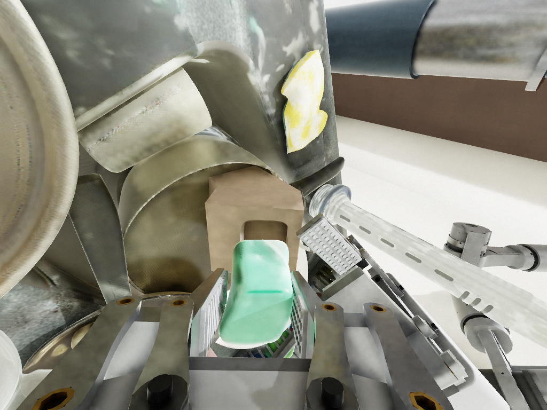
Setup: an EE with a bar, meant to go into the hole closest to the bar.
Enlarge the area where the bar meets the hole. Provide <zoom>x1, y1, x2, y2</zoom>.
<zoom>200, 180, 360, 340</zoom>
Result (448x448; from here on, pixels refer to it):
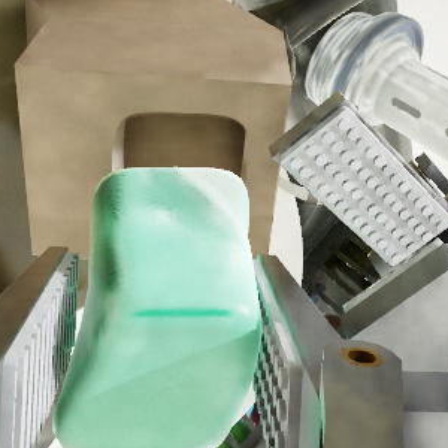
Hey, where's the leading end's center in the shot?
[167, 243]
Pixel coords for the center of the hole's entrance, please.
[177, 179]
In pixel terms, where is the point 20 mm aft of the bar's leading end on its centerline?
[163, 300]
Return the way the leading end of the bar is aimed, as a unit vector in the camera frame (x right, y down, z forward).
[-0.01, -0.39, 0.92]
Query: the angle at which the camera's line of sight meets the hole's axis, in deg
37
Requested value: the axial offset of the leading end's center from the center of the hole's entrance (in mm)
29
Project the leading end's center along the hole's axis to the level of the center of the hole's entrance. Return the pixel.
[177, 174]
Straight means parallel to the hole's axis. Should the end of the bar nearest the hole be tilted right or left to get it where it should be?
right
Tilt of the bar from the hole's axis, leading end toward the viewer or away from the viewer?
Away
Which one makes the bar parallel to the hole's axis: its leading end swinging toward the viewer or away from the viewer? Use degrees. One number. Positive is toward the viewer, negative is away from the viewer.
+4
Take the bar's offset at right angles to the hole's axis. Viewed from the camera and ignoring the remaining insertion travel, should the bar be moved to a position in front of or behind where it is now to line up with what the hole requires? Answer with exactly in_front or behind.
behind
